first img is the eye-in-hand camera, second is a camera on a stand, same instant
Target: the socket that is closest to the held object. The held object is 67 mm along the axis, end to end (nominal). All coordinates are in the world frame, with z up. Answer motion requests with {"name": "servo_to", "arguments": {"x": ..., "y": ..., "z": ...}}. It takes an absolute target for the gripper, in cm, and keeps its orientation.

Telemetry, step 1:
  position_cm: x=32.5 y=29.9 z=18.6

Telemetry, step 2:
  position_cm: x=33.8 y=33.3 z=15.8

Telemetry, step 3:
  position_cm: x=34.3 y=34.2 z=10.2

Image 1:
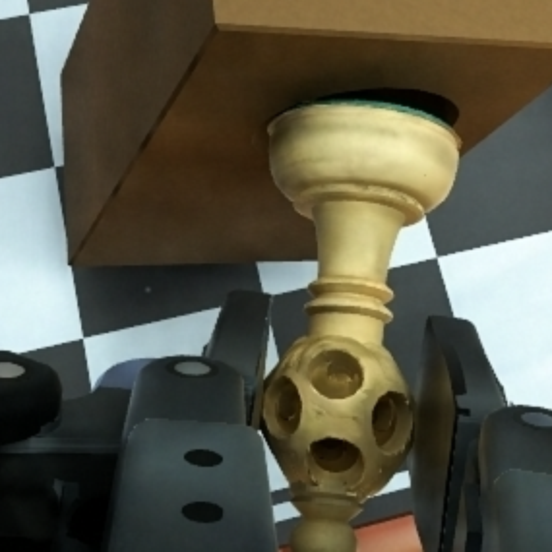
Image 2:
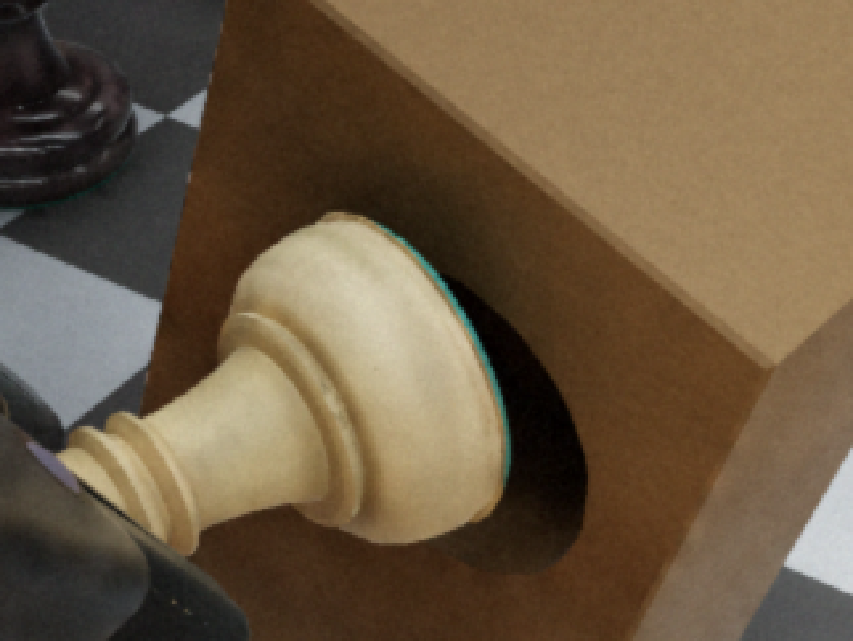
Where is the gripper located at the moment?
x=34.3 y=34.2 z=10.2

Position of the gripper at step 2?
x=33.8 y=33.3 z=15.8
